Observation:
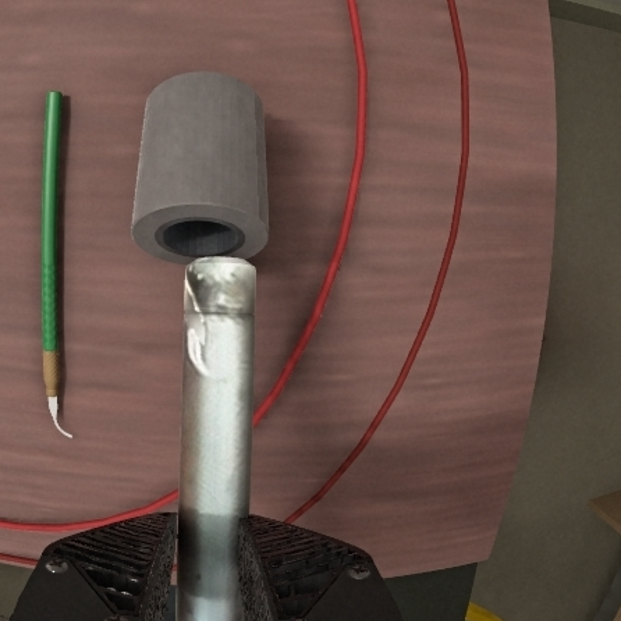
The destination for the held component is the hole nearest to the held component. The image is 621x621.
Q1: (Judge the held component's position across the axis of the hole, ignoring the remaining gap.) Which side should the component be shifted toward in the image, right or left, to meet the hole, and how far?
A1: Left, 7 mm

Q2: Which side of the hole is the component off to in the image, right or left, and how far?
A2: Right, 7 mm

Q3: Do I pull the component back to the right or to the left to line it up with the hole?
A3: left

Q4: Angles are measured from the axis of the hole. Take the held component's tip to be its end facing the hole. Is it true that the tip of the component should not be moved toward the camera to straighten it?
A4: Yes

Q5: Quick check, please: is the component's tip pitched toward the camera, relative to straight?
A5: Yes

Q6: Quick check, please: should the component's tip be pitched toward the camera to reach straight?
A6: No

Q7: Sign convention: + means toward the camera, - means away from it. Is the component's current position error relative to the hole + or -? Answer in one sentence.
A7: The error is -.

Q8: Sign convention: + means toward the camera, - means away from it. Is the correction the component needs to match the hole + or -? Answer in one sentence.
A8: The correction is +.

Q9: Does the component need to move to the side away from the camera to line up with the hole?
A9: No
